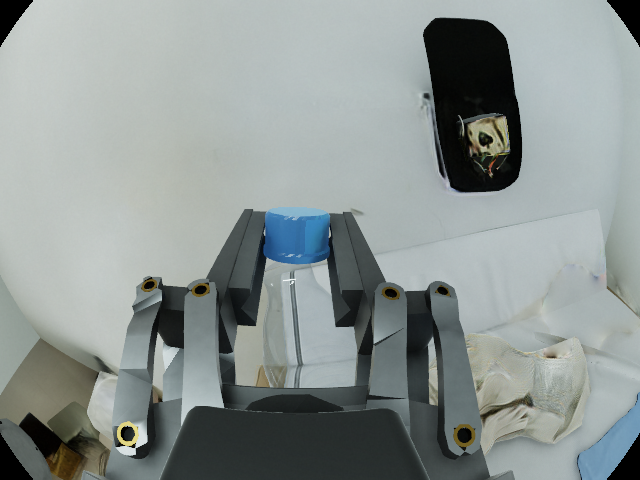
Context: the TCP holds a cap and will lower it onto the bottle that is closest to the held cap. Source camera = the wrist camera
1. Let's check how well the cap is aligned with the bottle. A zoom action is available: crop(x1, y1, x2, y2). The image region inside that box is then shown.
crop(260, 170, 400, 310)
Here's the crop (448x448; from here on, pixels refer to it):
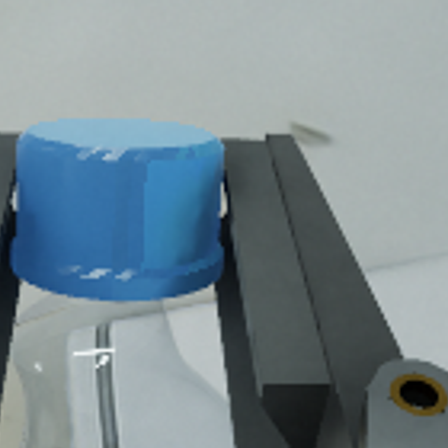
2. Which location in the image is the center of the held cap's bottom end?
(116, 264)
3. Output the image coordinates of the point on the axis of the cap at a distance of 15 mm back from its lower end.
(119, 169)
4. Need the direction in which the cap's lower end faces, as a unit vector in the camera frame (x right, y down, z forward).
[-0.05, 0.96, 0.26]
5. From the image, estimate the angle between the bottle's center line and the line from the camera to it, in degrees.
59
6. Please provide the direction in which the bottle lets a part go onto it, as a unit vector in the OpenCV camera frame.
[0.20, 0.87, 0.45]
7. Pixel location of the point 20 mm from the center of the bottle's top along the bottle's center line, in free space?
(50, 211)
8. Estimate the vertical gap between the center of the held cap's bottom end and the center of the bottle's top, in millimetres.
8
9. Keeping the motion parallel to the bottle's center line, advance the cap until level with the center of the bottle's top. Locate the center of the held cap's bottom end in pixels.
(129, 307)
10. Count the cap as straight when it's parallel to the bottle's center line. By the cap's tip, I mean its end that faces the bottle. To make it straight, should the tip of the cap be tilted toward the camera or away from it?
The tip should be tilted 8° away from the camera.
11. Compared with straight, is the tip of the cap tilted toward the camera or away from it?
The tip is tilted 8° toward the camera.
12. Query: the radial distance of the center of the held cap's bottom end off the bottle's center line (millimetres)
7
